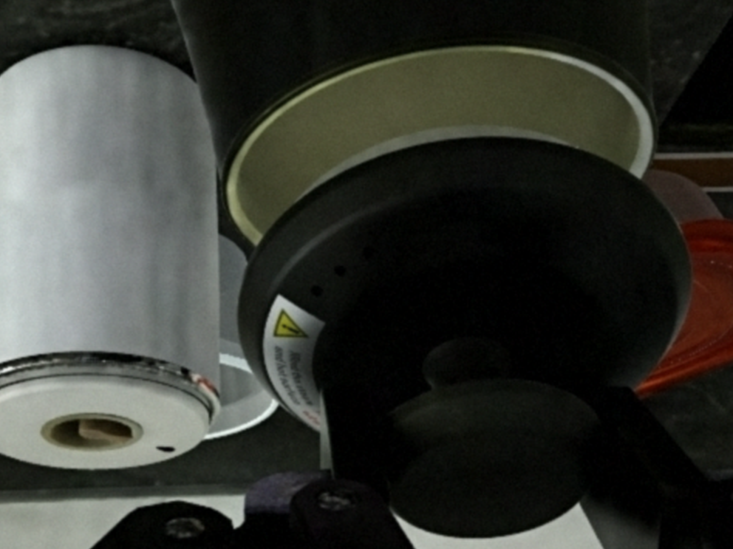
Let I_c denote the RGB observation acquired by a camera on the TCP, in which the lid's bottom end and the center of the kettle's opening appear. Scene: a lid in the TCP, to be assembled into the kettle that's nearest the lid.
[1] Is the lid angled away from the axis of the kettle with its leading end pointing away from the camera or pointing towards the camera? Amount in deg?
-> 16° away
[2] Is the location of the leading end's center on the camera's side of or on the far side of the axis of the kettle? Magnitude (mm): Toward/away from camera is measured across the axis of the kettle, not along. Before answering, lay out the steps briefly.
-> Leading end at (450, 271), kettle at (434, 186)
Gap along the axis ≈ 15.7 mm
Pushed straight in, it lands at (439, 201)
Its miss has a component of 15.5 px away from the camera
Scale that way ≈ 2.75 px/mm
Offset = 15.5 / 2.75 = 5.6 mm
Answer: 5.6 mm to the far side
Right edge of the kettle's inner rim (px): (643, 151)
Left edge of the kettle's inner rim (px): (240, 218)
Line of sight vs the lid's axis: 46°
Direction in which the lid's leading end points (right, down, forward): [0.01, -0.72, 0.70]
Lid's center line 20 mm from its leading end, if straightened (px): (465, 370)
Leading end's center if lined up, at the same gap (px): (445, 258)
